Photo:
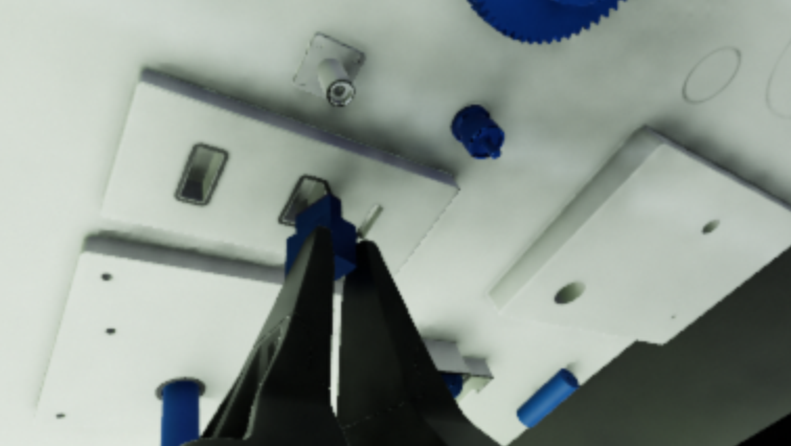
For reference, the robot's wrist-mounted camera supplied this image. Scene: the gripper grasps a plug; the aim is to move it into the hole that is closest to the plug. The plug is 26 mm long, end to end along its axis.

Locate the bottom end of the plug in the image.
(320, 208)
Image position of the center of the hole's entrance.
(306, 203)
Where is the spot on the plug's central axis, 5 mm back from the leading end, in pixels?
(320, 220)
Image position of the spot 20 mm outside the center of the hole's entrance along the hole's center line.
(317, 241)
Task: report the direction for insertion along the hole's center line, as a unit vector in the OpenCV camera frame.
[-0.24, -0.64, 0.73]
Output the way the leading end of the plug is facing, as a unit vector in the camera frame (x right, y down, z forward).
[-0.05, -0.78, 0.62]
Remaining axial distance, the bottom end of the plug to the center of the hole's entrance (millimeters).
4.5 mm
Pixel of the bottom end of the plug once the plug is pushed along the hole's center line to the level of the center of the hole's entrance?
(317, 200)
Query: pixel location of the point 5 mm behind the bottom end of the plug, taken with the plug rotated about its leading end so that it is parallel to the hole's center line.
(323, 218)
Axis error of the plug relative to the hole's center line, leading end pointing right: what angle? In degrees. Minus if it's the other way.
12.3
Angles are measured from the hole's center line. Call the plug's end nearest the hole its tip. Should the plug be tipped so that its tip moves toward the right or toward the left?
Its tip should move toward the left.
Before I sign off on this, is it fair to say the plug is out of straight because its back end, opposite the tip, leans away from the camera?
Yes
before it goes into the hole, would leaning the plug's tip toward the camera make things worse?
yes
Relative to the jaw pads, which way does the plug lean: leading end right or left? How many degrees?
Hard to tell from this view: somewhere between 7.0° left and 21.0° right. I'd look again from closer, or from another side.
